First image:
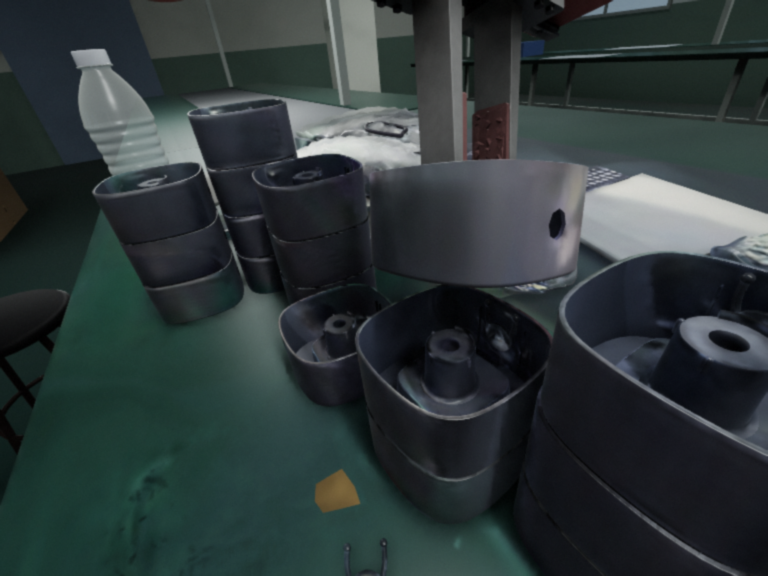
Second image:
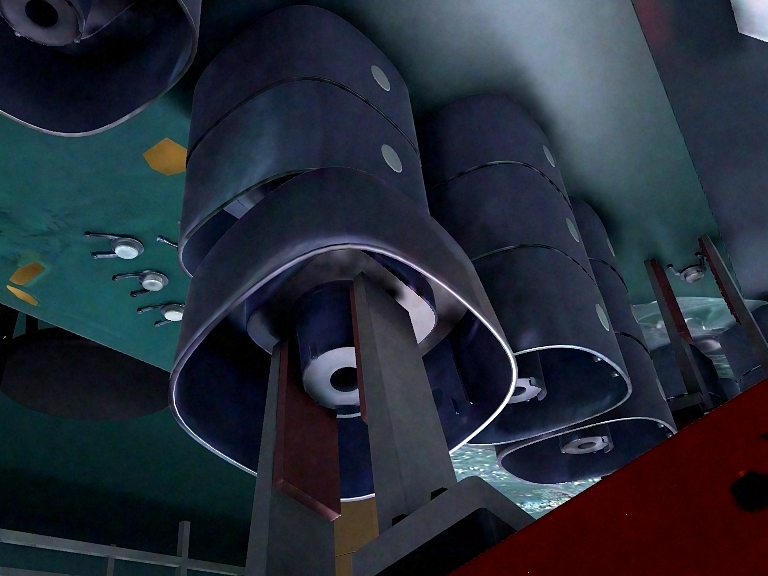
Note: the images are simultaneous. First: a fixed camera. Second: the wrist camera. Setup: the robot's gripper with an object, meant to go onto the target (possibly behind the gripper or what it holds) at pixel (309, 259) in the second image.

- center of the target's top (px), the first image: (450,336)
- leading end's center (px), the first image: (468,266)
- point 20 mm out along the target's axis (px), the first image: (451,302)
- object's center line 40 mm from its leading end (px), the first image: (472,178)
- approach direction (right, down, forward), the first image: [0.09, 0.83, 0.55]
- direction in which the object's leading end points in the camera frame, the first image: [0.01, 0.97, 0.23]
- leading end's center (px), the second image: (336,297)
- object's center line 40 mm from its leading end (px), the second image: (347,385)
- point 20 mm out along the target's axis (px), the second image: (311,305)
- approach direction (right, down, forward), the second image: [-0.09, -0.83, 0.55]
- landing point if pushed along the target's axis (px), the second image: (332,227)
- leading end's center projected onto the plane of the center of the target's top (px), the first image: (466,314)
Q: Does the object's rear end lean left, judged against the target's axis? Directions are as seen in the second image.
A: no
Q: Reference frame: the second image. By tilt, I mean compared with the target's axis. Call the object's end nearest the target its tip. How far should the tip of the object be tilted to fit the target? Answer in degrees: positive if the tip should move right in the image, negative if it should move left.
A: +2°
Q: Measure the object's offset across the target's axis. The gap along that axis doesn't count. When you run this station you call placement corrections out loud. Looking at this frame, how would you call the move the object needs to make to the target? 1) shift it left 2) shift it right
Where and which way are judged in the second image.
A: 1
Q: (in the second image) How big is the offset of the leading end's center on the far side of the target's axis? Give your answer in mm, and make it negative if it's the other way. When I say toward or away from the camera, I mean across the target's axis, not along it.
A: -17.2
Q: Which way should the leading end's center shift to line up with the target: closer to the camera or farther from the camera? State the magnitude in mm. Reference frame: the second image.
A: farther, 17.2 mm
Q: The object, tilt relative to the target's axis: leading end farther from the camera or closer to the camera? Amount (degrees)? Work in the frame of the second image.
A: farther, 21°
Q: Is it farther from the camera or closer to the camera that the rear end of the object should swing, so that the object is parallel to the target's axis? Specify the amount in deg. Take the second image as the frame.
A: farther, 21°
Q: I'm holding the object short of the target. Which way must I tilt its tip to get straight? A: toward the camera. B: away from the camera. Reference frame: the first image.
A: B
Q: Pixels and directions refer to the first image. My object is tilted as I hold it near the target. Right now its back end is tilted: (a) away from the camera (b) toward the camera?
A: a
